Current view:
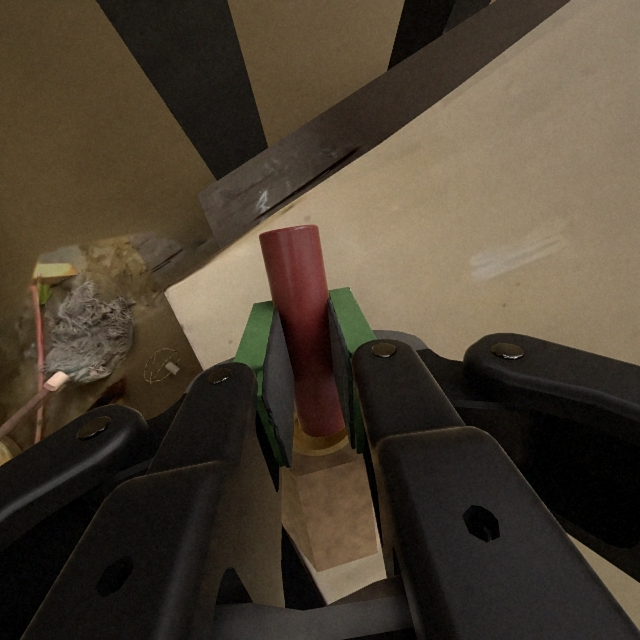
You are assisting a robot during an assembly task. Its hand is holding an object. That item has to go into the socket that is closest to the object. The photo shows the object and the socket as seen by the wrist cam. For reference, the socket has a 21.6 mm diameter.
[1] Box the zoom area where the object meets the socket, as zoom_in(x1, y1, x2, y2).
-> zoom_in(160, 200, 460, 500)
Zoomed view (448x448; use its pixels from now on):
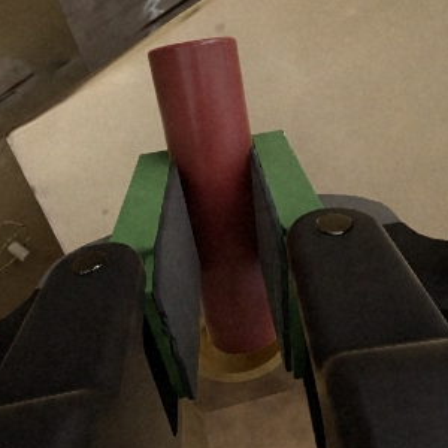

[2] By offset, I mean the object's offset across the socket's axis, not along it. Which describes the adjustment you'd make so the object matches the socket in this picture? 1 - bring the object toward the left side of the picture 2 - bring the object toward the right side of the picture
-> 1

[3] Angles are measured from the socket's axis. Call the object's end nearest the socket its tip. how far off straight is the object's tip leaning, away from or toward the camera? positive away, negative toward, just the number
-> -3°

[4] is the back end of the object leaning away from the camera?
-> yes
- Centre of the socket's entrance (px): [239, 338]
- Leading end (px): [244, 330]
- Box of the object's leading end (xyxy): [208, 308, 281, 356]
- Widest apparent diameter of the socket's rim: 91 px
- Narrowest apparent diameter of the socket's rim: 62 px
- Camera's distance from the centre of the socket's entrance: 10.5 cm
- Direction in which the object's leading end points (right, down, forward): [0.16, 0.95, 0.27]
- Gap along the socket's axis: 2 mm
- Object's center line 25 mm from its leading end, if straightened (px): [228, 237]
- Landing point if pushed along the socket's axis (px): [245, 337]
